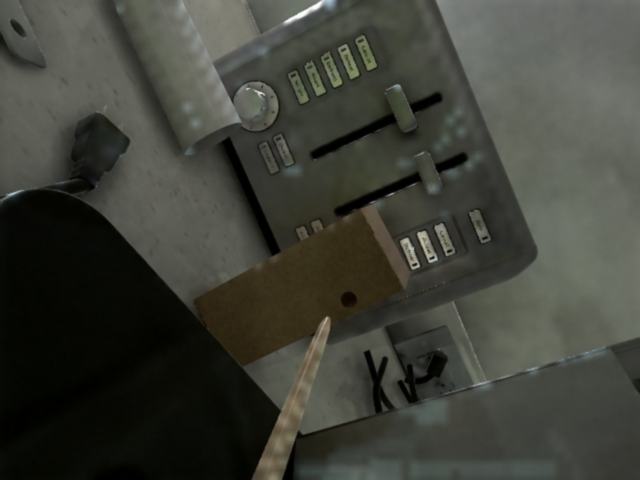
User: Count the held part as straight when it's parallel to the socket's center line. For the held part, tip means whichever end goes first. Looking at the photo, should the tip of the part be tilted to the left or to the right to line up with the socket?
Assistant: To the right.
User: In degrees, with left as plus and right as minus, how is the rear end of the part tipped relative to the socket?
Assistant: -7°
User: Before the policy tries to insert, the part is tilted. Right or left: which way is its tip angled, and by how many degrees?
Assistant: Left, 7 degrees
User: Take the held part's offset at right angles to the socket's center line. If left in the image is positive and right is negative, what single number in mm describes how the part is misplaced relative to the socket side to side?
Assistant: +4.0 mm
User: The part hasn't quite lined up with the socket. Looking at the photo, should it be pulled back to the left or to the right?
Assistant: It should be pulled back to the right.
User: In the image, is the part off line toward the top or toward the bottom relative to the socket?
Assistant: Toward the bottom
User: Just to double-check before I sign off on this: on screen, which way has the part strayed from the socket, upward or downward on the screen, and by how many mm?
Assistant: Downward, 1.7 mm
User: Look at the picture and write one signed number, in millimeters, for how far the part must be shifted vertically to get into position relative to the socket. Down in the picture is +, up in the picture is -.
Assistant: -1.7 mm
